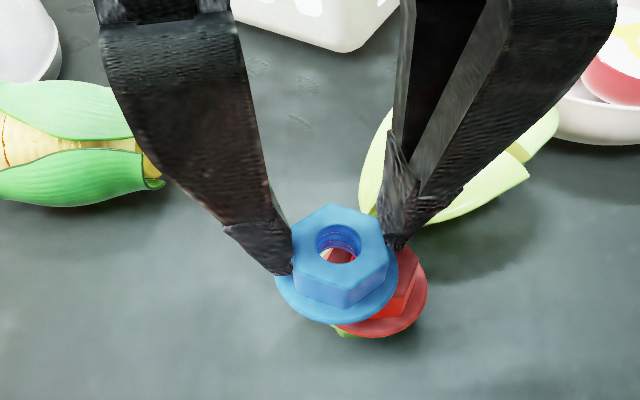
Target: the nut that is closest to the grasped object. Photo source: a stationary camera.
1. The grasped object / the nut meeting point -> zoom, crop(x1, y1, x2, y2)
crop(210, 150, 460, 400)
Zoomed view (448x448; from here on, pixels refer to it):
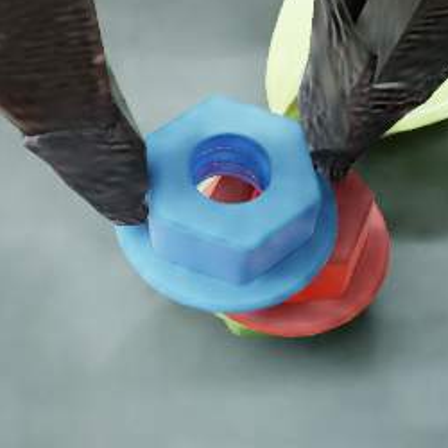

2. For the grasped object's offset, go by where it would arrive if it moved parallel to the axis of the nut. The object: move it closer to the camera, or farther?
Farther

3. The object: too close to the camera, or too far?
Too close

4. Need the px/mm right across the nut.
6.3

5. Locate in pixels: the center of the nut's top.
(290, 200)

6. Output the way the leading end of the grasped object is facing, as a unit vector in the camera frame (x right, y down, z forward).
[-0.03, 0.62, 0.79]

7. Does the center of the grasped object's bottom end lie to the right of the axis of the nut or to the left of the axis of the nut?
left

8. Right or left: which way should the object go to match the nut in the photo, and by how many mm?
Right, 10 mm

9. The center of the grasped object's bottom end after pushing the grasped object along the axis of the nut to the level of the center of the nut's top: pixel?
(225, 218)

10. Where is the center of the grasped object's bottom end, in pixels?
(225, 213)

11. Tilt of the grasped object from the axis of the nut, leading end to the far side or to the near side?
far side

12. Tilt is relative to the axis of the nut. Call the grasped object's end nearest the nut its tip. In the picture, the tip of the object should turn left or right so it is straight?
right
